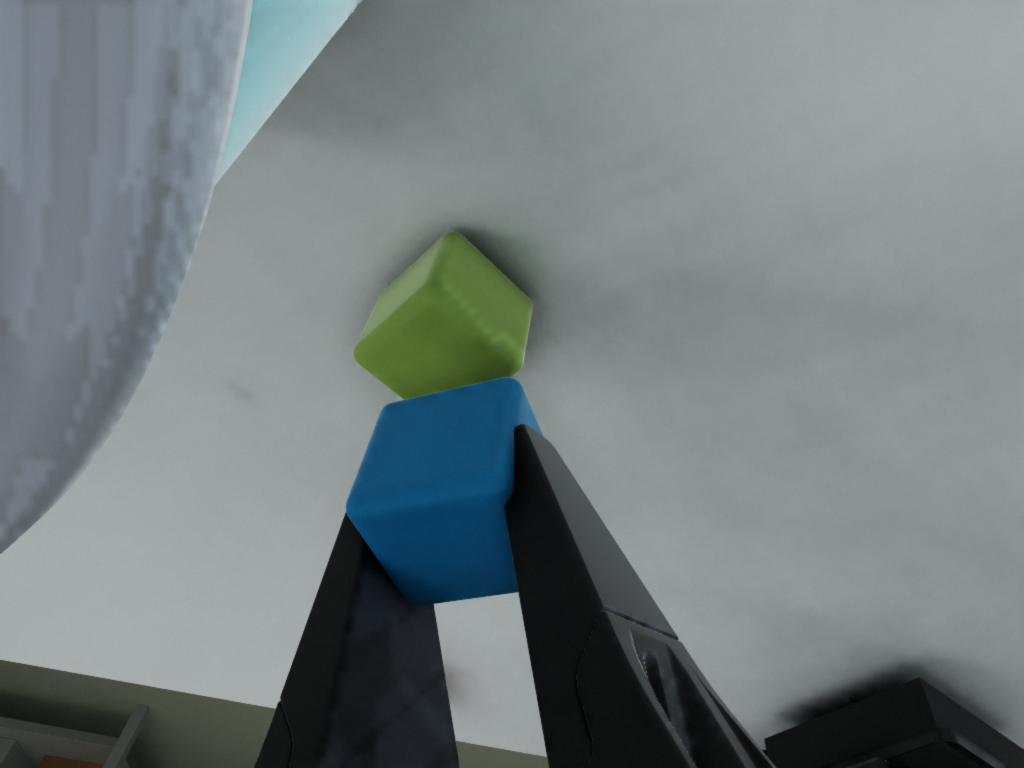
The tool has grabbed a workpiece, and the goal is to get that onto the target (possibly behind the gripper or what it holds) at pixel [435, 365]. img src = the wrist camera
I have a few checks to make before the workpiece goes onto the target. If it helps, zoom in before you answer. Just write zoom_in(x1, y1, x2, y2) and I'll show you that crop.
zoom_in(260, 150, 680, 570)
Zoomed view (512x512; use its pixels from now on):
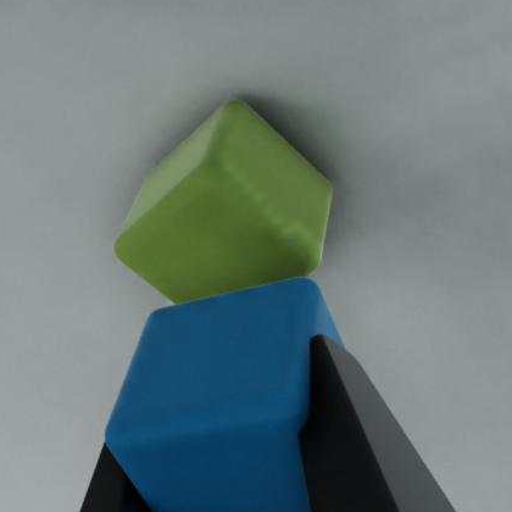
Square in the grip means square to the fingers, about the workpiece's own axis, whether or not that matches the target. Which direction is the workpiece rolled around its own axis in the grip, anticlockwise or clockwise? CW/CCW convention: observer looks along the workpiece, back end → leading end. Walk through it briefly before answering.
Across its leading end, its midline runs from (182, 367) to (343, 334)
Square in the fingers, that would run from (191, 378) to (335, 321)
So it's rolled about 12° clockwise
=> Clockwise
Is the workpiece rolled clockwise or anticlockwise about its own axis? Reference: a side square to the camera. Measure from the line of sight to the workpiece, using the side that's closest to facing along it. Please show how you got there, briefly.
Across its leading end, its midline runs from (182, 367) to (343, 334)
Square to the camera, that would run from (175, 333) to (345, 368)
So it's rolled about 30° anticlockwise
=> Anticlockwise
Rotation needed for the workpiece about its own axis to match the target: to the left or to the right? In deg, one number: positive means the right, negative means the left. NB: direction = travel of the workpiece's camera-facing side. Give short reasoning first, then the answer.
Across its leading end, its midline runs from (182, 367) to (343, 334)
Matched to the target, that would run from (204, 390) to (322, 307)
So it's rolled about 25° to the right
=> -25
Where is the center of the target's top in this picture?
(213, 262)
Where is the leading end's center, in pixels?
(260, 351)
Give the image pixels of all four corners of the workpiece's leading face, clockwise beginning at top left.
(147, 304), (314, 266), (368, 395), (215, 423)
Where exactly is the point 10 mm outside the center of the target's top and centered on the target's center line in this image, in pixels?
(200, 300)
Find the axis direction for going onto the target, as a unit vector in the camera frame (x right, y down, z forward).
[0.11, -0.61, 0.79]
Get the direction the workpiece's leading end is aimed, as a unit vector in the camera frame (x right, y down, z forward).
[0.10, -0.61, 0.79]
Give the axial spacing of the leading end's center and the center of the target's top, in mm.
18.3
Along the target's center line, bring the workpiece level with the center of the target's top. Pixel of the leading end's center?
(277, 277)
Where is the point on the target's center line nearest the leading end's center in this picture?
(189, 335)
